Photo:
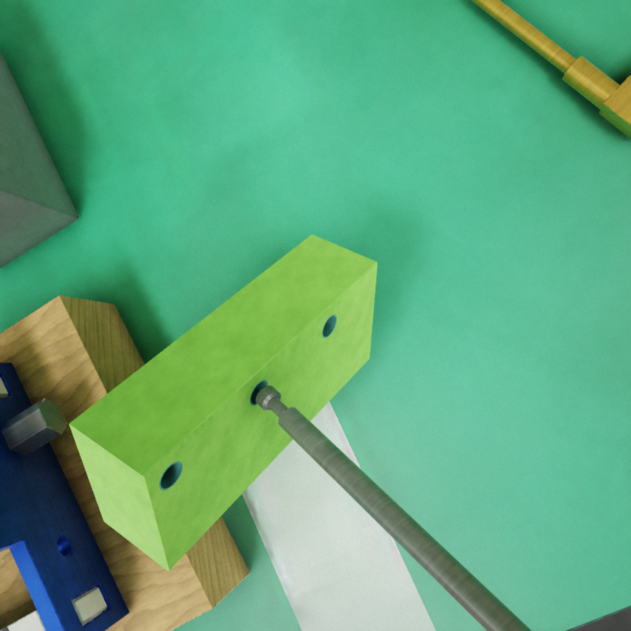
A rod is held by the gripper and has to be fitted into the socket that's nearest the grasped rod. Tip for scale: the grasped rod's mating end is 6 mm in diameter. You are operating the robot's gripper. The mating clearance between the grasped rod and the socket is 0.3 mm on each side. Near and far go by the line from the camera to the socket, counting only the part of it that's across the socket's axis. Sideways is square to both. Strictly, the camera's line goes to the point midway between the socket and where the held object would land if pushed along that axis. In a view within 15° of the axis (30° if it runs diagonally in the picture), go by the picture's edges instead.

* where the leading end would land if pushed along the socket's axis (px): (257, 389)
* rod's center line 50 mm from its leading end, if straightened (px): (435, 491)

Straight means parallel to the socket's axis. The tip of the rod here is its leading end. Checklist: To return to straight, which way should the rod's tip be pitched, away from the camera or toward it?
The tip should be pitched 8° toward the camera.

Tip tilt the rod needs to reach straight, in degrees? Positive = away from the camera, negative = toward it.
-8°
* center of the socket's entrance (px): (259, 392)
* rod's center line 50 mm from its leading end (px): (401, 526)
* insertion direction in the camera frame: [-0.81, -0.39, 0.44]
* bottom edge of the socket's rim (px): (252, 404)
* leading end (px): (263, 393)

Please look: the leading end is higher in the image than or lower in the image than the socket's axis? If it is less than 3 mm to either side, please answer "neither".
neither
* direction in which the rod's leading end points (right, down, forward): [-0.64, -0.51, 0.58]
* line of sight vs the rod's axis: 56 degrees
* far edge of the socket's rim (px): (263, 395)

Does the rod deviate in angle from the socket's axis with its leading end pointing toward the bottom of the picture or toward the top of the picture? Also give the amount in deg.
up, 12 degrees

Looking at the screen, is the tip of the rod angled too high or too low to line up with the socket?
Too high

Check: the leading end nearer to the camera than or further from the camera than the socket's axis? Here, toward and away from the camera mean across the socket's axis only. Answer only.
nearer

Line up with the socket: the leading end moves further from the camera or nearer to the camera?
further
